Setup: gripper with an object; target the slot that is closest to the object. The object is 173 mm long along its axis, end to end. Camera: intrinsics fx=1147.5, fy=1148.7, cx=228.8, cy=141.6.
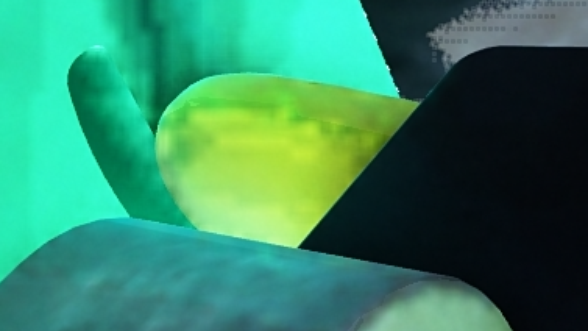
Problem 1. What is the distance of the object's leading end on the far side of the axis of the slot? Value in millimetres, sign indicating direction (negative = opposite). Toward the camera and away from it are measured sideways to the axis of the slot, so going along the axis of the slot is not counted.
5
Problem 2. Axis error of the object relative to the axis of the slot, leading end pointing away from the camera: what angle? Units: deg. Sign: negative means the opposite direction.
2
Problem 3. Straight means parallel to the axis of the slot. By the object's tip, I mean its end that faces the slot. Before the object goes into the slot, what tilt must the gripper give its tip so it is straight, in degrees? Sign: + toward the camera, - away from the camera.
+2°
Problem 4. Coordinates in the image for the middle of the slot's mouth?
(136, 167)
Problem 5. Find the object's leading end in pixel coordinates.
(184, 178)
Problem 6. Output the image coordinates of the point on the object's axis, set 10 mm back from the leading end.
(254, 189)
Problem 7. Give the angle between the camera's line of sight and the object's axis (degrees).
37
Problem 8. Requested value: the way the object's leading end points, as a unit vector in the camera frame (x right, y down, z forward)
[-0.62, -0.07, 0.78]
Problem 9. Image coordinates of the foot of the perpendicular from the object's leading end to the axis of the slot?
(142, 168)
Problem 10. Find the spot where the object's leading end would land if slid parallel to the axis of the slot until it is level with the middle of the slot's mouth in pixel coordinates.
(177, 177)
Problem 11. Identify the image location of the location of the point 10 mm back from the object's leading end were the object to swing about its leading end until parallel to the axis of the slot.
(258, 192)
